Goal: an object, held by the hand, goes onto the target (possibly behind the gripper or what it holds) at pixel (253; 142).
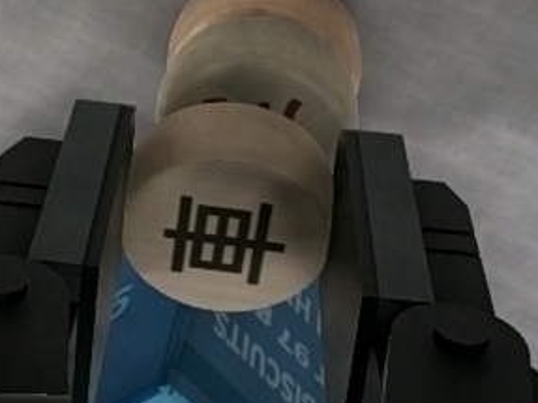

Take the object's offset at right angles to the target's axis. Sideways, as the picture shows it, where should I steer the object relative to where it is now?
Further right

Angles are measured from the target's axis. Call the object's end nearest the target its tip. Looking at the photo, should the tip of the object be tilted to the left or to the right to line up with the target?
To the right.

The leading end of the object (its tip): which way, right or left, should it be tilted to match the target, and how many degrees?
Right, 3°
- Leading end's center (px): (230,178)
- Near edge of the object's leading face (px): (241,98)
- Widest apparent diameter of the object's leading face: 207 px
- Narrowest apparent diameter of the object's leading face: 154 px
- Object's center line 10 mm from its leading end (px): (225,237)
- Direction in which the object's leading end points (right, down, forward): [0.07, -0.58, 0.81]
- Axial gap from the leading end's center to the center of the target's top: 0.0077 m
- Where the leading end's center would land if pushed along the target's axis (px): (236,137)
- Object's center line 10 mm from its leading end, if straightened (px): (221,234)
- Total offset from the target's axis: 0.0021 m
